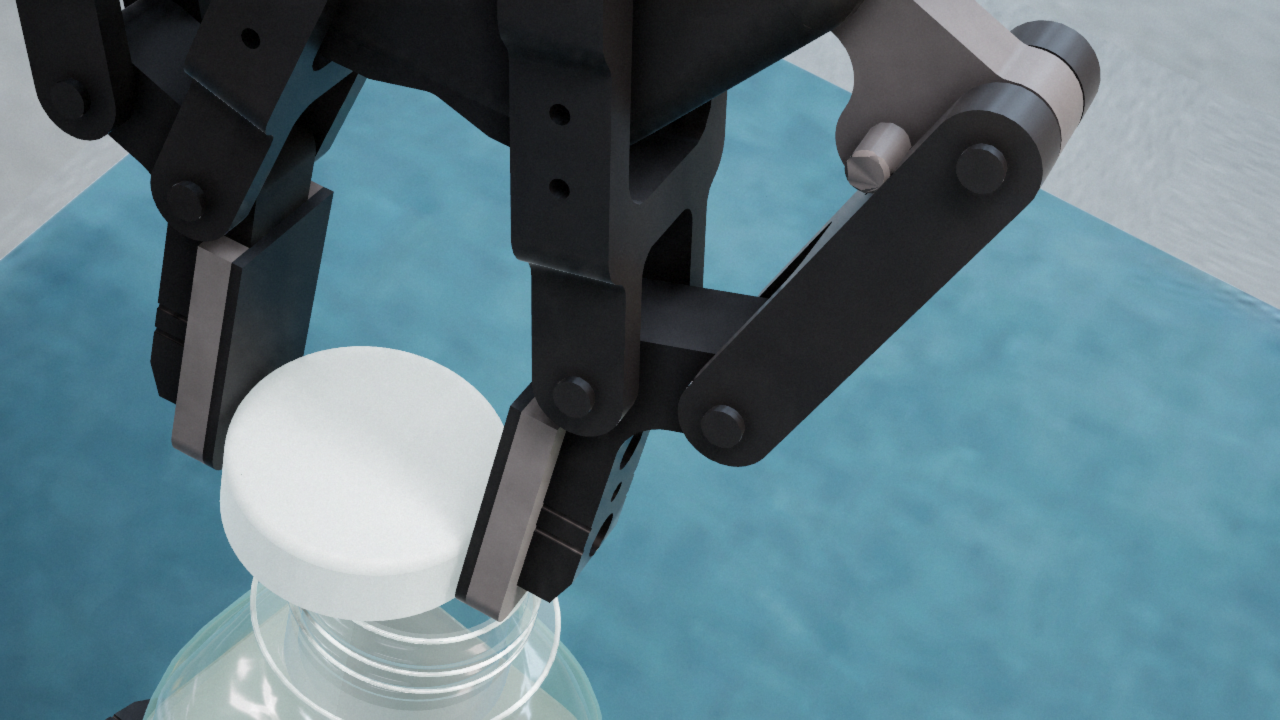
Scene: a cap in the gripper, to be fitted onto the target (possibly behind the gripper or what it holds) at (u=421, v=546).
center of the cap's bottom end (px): (364, 503)
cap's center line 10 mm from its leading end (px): (370, 458)
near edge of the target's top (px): (403, 641)
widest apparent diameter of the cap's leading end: 286 px
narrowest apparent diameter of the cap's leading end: 226 px
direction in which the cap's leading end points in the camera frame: [-0.18, 0.65, 0.74]
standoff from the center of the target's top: 1.7 mm
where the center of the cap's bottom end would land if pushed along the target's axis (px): (362, 511)

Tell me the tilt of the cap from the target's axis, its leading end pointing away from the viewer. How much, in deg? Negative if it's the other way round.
2

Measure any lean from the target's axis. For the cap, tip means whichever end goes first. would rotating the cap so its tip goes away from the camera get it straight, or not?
no

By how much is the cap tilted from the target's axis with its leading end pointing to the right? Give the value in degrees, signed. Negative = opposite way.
2

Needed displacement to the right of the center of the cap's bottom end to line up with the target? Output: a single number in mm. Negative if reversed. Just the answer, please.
8.9

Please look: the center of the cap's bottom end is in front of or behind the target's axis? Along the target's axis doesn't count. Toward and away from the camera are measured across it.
behind

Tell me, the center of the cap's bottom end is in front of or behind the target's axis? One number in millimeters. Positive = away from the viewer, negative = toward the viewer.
4.1
